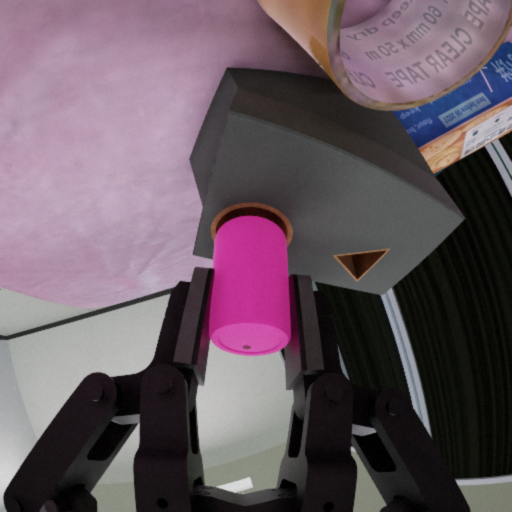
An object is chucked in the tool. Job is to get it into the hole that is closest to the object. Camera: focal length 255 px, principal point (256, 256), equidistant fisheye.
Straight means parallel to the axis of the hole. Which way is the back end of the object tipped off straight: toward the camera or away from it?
The back end is tipped toward the camera.

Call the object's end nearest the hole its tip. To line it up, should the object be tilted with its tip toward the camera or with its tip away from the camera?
Tilt it 4.5° with its tip toward the camera.

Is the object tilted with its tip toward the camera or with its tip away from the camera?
It's tilted 4.5° with its tip away from the camera.
